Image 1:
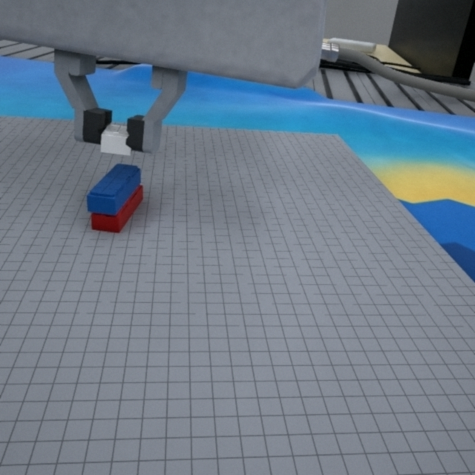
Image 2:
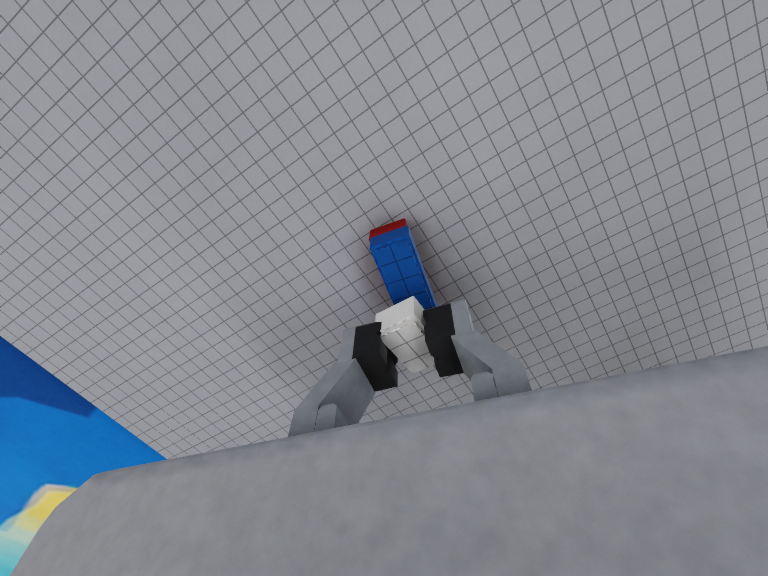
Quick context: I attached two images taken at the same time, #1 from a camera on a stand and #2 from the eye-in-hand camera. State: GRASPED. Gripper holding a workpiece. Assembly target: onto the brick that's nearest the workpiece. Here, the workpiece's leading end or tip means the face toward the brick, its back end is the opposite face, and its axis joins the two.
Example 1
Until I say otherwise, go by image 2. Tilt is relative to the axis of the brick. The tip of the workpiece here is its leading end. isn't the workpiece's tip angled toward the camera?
yes
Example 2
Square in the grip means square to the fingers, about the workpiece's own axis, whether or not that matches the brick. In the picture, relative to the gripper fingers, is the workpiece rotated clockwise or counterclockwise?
It's rotated counterclockwise.
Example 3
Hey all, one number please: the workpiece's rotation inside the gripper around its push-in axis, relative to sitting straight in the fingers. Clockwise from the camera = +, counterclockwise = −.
-14°
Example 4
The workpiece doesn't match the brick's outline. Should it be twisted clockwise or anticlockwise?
clockwise
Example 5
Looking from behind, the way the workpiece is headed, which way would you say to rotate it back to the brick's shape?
Clockwise.
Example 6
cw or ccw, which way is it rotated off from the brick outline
ccw
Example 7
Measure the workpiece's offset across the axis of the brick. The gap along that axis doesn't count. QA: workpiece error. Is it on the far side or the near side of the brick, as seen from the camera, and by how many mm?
Far side, 3.2 mm
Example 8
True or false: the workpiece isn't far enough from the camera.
False
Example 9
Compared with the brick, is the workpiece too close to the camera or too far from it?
Too far
